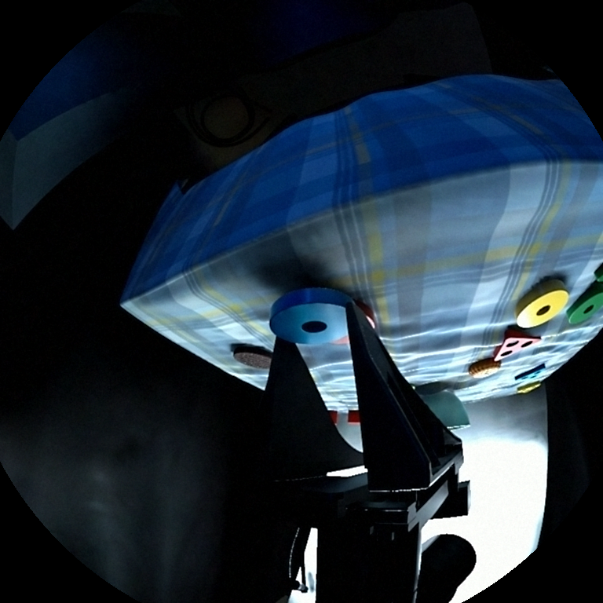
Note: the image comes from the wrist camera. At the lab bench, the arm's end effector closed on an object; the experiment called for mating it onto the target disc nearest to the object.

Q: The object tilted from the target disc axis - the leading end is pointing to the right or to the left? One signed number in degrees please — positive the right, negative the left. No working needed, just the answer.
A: -8

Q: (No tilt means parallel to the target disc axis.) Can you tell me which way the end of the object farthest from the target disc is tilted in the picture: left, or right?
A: Right

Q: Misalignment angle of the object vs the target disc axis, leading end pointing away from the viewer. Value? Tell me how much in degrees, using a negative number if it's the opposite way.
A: -1

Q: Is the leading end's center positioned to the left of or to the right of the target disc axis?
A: Left

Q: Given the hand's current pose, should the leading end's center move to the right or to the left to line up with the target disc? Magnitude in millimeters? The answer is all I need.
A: Right, 14.4 mm

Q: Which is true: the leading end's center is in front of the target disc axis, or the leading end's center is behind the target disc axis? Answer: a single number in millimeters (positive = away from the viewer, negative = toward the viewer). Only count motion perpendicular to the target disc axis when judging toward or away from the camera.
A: -22.2

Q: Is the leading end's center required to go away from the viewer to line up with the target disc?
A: Yes
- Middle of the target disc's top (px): (337, 328)
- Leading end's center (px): (313, 313)
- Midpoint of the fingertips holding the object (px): (317, 323)
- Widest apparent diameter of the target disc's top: 74 px
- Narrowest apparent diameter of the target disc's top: 35 px
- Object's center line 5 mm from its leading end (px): (313, 321)
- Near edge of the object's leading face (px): (312, 287)
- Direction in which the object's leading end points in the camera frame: [-0.02, -0.83, 0.55]
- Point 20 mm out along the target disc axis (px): (336, 359)
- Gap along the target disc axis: 4.0 mm
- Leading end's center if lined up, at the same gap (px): (337, 334)
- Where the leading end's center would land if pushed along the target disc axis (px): (313, 307)
